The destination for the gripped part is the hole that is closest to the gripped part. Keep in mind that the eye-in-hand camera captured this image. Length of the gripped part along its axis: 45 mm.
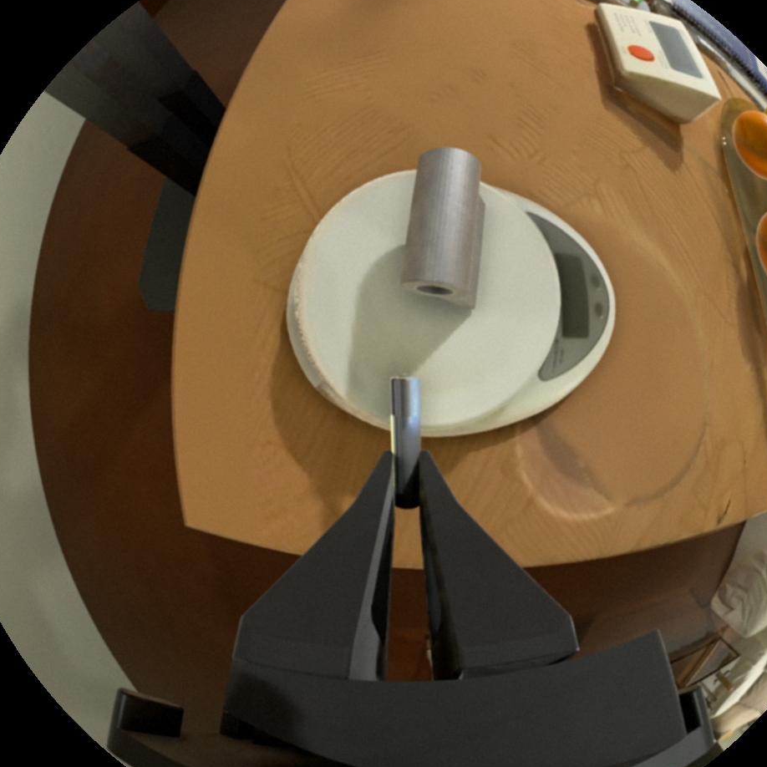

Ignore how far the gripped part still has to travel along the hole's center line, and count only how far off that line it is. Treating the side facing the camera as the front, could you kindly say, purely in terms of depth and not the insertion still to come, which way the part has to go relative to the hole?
Toward the front
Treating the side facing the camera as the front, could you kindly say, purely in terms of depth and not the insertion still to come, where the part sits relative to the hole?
Behind it
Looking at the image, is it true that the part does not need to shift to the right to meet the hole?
No
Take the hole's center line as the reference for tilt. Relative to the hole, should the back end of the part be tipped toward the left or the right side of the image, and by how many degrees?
Toward the left side, 8 degrees
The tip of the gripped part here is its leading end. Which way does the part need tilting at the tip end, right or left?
Right
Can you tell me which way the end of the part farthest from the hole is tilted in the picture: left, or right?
Right
